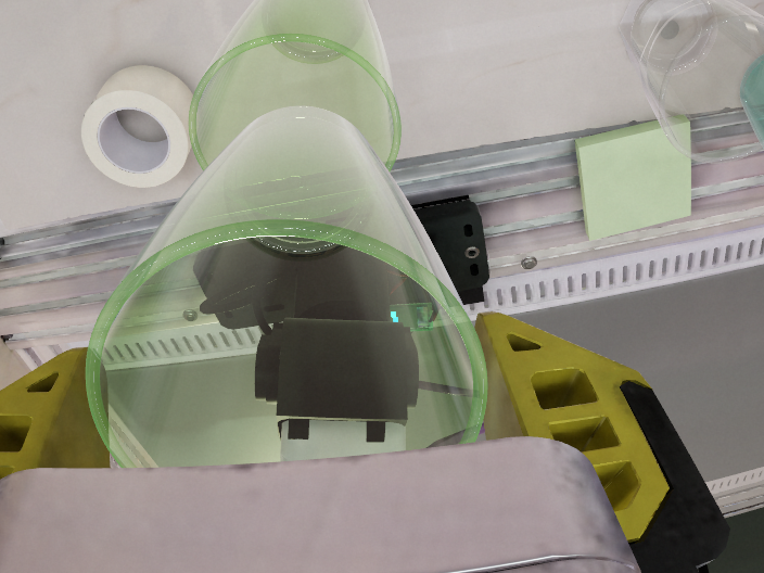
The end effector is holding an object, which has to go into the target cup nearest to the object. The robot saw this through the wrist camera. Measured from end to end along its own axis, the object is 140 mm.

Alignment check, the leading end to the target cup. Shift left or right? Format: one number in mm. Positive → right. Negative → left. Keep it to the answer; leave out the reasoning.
-5

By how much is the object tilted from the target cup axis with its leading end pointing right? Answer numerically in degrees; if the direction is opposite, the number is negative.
-0.6

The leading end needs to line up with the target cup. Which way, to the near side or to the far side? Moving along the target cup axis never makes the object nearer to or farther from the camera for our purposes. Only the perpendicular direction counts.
near side

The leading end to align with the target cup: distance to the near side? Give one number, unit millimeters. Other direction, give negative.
14

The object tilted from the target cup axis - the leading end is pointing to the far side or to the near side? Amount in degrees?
far side, 15.3 degrees
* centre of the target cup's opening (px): (293, 135)
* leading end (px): (301, 181)
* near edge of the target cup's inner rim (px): (306, 42)
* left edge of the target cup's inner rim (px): (194, 121)
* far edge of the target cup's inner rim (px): (283, 214)
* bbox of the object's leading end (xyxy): [223, 105, 378, 251]
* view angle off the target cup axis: 31.0 degrees
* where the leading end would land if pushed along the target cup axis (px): (302, 167)
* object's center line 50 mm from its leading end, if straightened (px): (290, 267)
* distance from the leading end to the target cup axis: 15 mm
